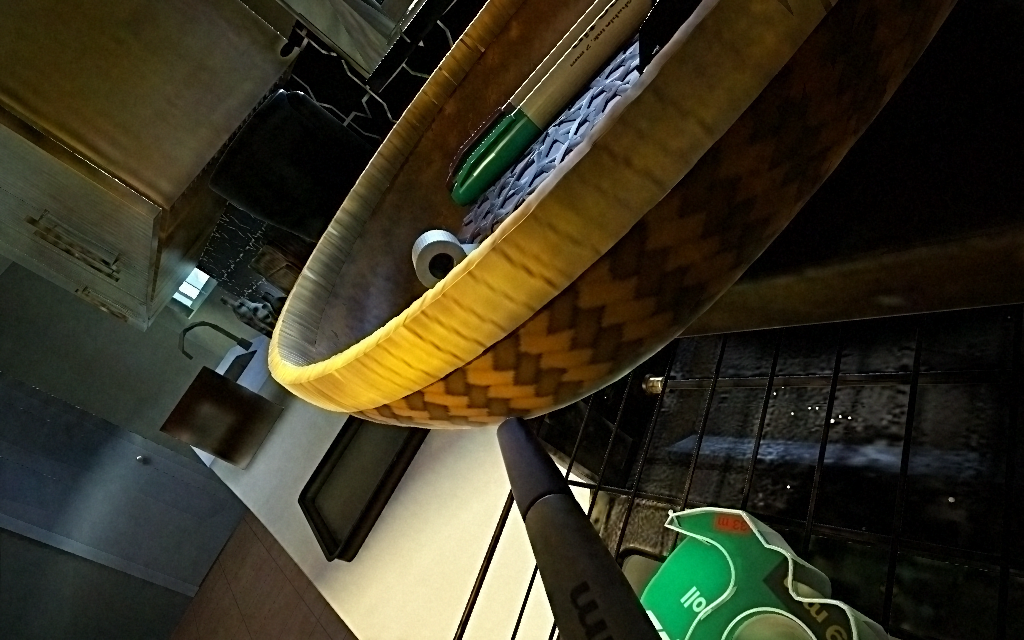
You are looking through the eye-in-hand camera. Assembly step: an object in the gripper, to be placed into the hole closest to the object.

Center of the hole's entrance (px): [442, 266]
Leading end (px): [512, 430]
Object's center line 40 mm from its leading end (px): [585, 587]
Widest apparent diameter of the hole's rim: 28 px
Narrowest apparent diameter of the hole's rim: 26 px
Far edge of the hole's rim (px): [447, 278]
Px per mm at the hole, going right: 2.7
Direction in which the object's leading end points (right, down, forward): [-0.26, -0.39, 0.88]
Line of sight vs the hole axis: 18 degrees
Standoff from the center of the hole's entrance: 106.2 mm
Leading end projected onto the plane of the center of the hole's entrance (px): [445, 276]
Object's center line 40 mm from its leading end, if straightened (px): [578, 583]
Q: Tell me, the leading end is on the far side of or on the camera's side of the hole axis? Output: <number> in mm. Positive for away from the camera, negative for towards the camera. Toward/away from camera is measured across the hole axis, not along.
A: 4.0
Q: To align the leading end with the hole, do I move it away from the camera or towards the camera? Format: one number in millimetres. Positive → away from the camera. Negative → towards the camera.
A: -4.0
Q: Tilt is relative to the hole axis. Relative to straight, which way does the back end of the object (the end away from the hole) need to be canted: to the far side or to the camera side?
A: Camera side
